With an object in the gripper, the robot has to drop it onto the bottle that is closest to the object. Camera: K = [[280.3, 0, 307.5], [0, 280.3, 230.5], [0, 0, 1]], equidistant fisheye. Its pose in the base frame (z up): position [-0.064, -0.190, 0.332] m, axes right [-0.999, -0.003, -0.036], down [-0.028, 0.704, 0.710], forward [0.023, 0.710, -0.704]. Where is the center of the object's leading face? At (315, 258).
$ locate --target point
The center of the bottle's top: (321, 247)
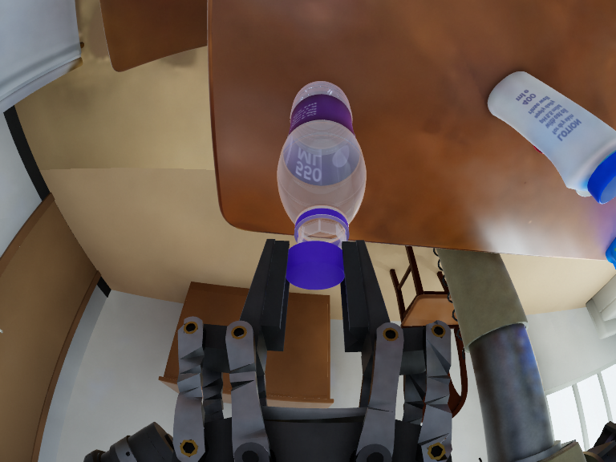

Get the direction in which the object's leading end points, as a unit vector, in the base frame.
[0.01, -0.11, -0.99]

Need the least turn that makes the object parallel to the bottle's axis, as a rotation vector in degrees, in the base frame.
[6, 1, 0]

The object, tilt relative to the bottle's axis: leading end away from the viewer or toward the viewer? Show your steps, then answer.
If it were straight, the object would be seen about 51° from end-on
It's seen about 57° from end-on
Its rear end leans 57 - 51 = 6° away from the viewer, so its leading end points toward the viewer
Answer: toward

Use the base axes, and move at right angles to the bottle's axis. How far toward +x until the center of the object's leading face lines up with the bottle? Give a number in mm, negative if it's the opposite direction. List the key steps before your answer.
Move to the right ≈ 3.4 mm, along [-1.00, -0.02, 0.00]
Move away from the viewer ≈ -3.6 mm, along [-0.02, 1.00, 0.00]
x: 3.4 × -1.0 + -3.6 × -0.02 = -3.3 mm
Answer: -3.3

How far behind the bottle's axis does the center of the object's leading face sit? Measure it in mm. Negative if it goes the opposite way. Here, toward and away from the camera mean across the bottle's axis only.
3.6

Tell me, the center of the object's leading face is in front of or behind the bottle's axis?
behind

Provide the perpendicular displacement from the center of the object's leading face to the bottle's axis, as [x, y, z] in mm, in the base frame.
[-3.3, -3.7, 0.0]

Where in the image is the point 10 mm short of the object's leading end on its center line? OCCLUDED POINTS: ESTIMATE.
(315, 274)

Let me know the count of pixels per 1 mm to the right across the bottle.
1.8

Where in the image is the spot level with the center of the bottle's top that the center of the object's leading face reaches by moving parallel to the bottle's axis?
(315, 251)

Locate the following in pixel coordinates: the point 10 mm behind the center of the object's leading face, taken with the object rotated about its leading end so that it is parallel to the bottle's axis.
(314, 273)
